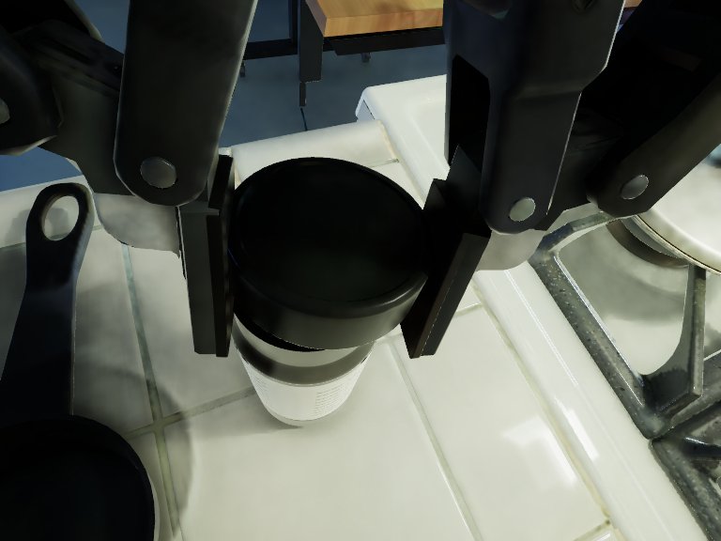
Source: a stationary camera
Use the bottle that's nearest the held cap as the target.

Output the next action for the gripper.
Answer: Tilt the held cap's top 4 degrees left and 9 degrees to the near side, pivoting on its leading end. Move the held cap 4 mm left. Then guide it straight on.
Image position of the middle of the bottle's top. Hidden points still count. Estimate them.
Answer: (308, 274)
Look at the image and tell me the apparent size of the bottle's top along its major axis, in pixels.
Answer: 162 px
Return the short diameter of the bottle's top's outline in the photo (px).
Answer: 142 px
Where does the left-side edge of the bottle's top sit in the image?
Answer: (225, 268)
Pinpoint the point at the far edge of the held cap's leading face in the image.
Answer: (327, 198)
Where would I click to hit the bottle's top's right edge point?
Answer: (387, 279)
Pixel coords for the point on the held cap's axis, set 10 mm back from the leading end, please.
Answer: (331, 235)
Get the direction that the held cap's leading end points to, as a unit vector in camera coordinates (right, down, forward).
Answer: [-0.20, 0.60, 0.77]
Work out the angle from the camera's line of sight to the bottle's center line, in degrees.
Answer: 28 degrees
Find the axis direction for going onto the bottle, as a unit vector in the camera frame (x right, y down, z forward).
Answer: [-0.13, 0.48, 0.87]
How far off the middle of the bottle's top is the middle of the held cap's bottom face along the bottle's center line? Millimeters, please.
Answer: 7 mm
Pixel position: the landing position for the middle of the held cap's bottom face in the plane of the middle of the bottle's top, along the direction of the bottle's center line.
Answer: (324, 276)
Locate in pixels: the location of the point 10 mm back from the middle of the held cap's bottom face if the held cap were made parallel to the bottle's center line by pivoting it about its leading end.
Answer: (328, 240)
